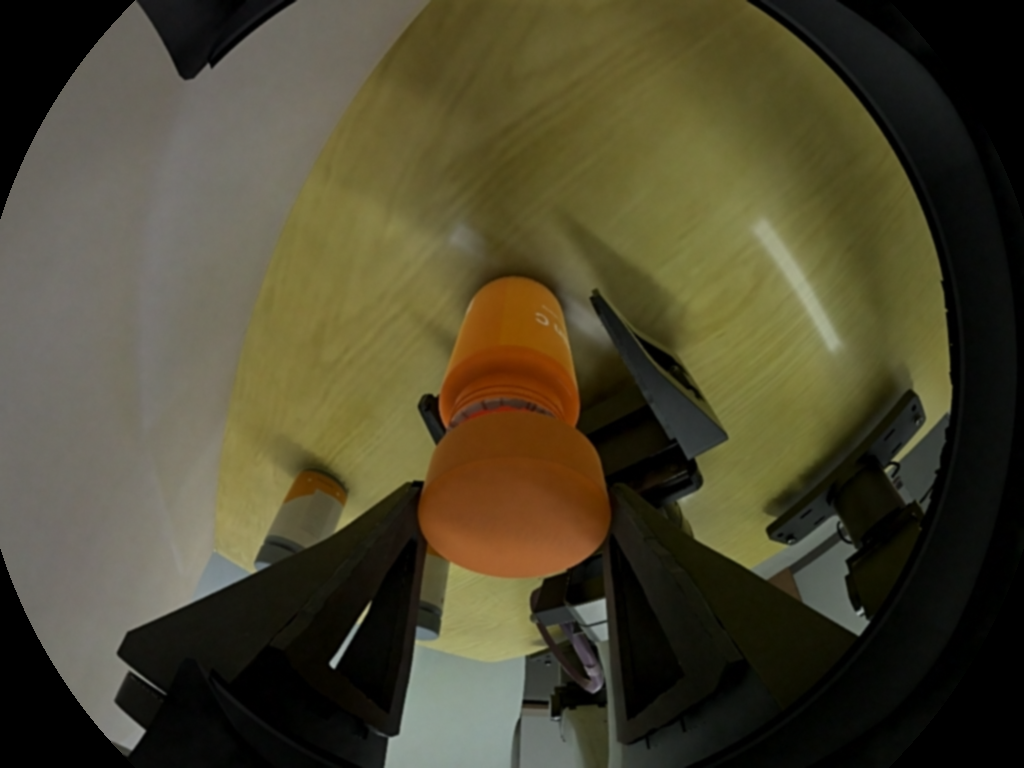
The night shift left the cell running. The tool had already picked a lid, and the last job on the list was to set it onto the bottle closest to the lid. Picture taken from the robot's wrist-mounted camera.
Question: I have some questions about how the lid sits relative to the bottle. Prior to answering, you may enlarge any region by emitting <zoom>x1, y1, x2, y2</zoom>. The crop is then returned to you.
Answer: <zoom>390, 340, 630, 580</zoom>
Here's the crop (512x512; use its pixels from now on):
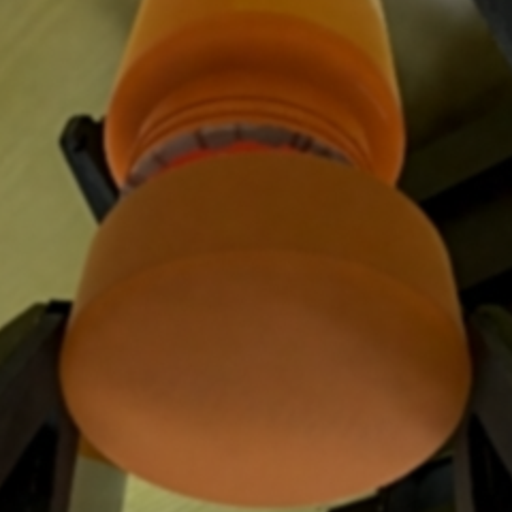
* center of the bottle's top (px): (249, 231)
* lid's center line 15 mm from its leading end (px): (265, 387)
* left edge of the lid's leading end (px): (84, 291)
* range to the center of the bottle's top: 12.0 cm
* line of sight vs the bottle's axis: 45°

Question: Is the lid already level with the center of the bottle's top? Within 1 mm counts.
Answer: no
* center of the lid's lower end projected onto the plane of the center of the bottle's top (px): (270, 224)
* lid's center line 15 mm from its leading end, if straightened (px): (263, 394)

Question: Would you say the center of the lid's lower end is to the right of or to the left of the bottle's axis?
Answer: right

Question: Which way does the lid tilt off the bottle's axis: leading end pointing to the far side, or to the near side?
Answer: far side

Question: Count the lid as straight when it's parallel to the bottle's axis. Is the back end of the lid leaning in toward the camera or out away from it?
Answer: toward

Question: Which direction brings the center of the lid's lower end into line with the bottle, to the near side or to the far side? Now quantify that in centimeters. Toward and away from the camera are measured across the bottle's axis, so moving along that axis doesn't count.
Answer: far side, 0.2 cm

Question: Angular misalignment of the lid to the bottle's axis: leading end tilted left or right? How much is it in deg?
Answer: 0°
